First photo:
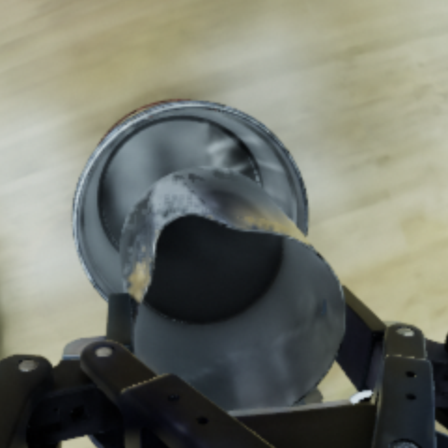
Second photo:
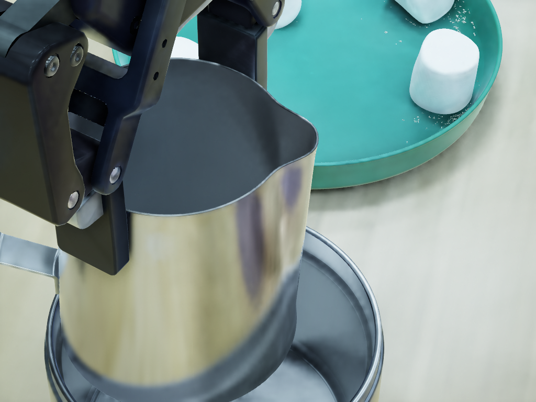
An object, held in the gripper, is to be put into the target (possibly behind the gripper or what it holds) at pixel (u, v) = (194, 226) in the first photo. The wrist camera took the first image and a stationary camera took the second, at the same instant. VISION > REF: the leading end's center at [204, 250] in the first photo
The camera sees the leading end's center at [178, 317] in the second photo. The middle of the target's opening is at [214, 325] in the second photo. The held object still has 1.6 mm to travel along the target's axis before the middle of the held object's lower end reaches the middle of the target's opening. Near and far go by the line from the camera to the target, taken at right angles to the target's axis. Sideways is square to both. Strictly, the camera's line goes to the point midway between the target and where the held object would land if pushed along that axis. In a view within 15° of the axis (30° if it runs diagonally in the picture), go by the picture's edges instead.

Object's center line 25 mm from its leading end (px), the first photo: [212, 268]
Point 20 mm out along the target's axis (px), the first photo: [200, 238]
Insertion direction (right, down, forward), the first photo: [0.00, -0.30, 0.95]
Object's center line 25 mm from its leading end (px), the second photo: [176, 268]
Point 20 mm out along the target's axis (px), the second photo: [213, 286]
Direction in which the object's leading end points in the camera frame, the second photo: [-0.02, 0.70, 0.72]
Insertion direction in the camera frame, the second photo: [-0.02, 0.70, 0.72]
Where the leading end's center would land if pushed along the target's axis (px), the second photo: [178, 320]
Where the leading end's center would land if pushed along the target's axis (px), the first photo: [203, 249]

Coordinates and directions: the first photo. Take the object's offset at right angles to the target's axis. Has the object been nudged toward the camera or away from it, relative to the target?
Away from it

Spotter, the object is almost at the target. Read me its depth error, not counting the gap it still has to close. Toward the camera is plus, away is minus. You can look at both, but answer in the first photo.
-12.2 mm

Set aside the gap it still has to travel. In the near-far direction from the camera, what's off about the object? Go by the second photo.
It's too far from the camera.

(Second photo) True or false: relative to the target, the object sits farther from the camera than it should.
True
